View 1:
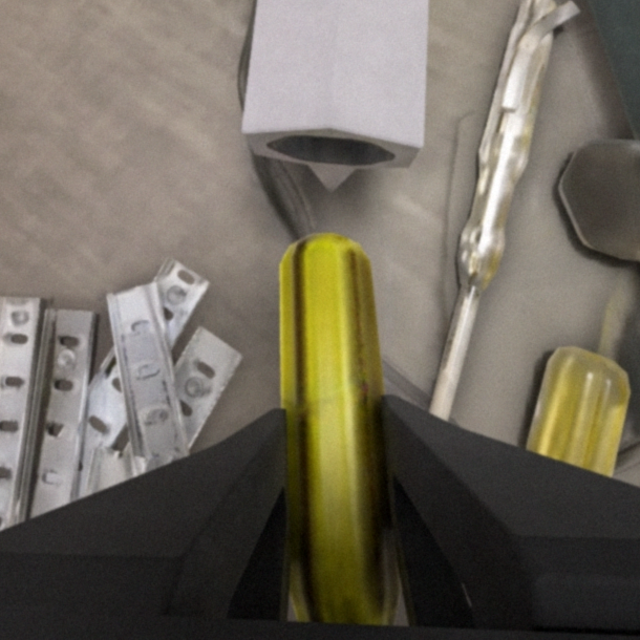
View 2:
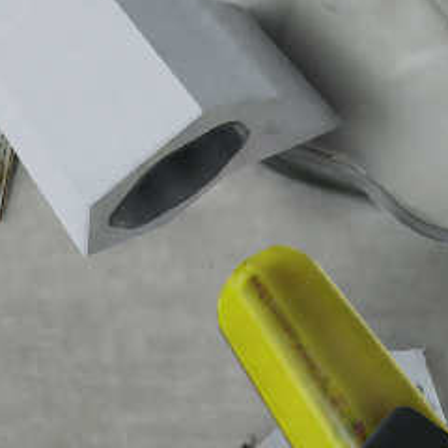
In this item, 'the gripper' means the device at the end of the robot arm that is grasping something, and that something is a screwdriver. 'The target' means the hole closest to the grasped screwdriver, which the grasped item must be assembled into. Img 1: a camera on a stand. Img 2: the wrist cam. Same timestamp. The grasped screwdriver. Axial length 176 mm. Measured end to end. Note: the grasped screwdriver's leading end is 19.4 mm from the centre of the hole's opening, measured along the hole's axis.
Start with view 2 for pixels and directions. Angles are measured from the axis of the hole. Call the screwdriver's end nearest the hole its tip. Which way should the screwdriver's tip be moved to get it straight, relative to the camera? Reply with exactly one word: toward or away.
toward
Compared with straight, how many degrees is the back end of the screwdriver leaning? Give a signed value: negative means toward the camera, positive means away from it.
-14°
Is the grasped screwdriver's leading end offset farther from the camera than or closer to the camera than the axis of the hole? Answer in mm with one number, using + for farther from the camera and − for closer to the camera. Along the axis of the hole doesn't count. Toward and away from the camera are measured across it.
0
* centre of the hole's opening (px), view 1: (330, 151)
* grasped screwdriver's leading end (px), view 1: (322, 237)
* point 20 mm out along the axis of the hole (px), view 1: (323, 240)
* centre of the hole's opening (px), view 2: (183, 176)
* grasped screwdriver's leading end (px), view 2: (247, 268)
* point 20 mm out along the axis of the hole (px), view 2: (252, 269)
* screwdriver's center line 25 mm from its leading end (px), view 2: (344, 400)
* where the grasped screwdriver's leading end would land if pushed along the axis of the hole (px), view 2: (180, 178)
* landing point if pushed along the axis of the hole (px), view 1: (329, 150)
